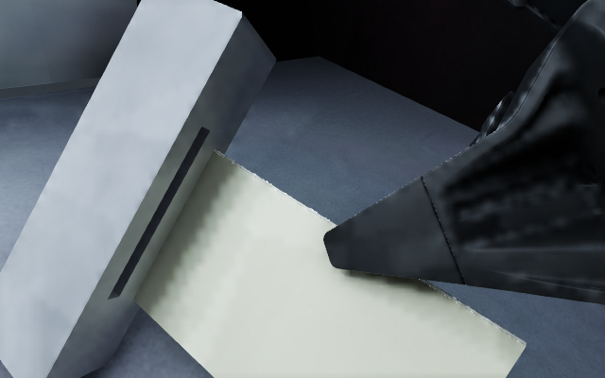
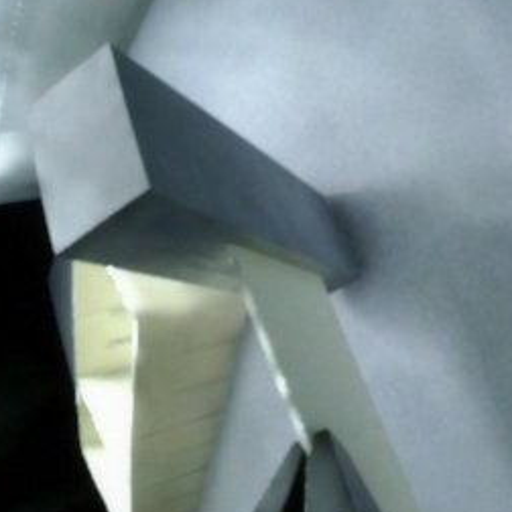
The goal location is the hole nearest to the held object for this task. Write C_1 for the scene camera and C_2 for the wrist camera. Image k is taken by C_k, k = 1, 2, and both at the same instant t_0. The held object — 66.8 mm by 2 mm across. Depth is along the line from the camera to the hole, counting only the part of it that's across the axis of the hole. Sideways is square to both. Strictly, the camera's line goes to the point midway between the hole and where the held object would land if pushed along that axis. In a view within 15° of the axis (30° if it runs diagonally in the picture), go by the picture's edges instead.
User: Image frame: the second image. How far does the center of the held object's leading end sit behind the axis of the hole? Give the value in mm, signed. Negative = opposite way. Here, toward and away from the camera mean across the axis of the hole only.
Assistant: 0.2
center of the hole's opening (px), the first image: (158, 215)
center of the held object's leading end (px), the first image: (174, 225)
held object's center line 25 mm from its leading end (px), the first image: (221, 261)
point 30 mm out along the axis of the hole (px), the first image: (220, 263)
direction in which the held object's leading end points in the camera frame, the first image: [-0.81, -0.49, 0.32]
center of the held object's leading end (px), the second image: (280, 263)
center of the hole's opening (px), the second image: (246, 275)
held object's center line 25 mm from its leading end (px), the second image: (309, 336)
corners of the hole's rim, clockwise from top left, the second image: (177, 263), (191, 255), (296, 284), (284, 290)
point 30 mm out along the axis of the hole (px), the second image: (281, 364)
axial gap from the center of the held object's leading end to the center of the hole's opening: 0.3 mm
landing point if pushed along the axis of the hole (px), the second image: (279, 262)
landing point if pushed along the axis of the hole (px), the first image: (173, 224)
